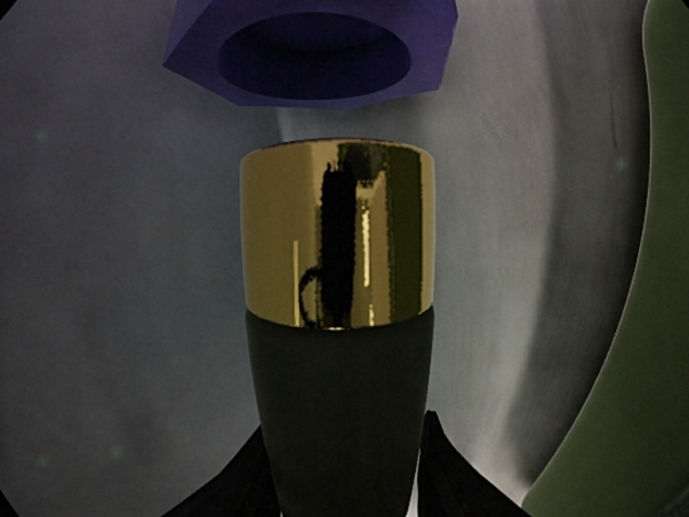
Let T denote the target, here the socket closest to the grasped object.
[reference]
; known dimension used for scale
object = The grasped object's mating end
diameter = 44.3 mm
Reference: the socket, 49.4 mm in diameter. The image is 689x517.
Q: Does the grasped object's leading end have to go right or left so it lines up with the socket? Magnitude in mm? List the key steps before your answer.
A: Leading end at (337, 160), socket at (313, 67)
Gap along the axis ≈ 25.7 mm
Pushed straight in, it lands at (337, 62)
Its miss has a component of 23.7 px right
Scale that way ≈ 4.0 px/mm
Offset = 23.7 / 4.0 = 5.9 mm
Final answer: Left, 5.9 mm

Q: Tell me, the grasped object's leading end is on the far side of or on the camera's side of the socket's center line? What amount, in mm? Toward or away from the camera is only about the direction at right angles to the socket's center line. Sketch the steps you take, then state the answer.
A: Leading end at (337, 160), socket at (313, 67)
Gap along the axis ≈ 25.7 mm
Pushed straight in, it lands at (337, 62)
Its miss has a component of 5.4 px towards the camera
Scale that way ≈ 1.73 px/mm
Offset = 5.4 / 1.73 = 3.1 mm
Final answer: Camera's side, 3.1 mm

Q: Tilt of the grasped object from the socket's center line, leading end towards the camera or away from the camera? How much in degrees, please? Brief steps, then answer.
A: Leading end at (337, 160)
50 mm back along its center line: (340, 362)
If it were straight, that would be at (338, 360)
The difference has a component of 1.9 px towards the camera
At about 1.83 px/mm, that's 1.9 / 1.83 = 1.0 mm
Its tail end leans asin(1.0 / 50) = 1° that way, so its leading end points away from the camera
Final answer: Away, 1 degree

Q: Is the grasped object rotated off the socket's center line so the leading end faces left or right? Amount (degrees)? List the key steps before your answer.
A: Leading end at (337, 160)
50 mm back along its center line: (340, 362)
If it were straight, that would be at (338, 360)
The difference has a component of 1.9 px right
At about 3.86 px/mm, that's 1.9 / 3.86 = 0.5 mm
Its tail end leans asin(0.5 / 50) = 1° that way, so its leading end points left
Final answer: Left, 1 degree

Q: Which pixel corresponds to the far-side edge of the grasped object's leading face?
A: (334, 173)

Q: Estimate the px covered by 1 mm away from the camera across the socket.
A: 1.7

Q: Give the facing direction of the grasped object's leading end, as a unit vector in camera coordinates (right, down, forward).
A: [-0.01, -0.99, -0.15]

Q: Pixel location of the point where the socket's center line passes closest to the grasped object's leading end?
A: (312, 162)
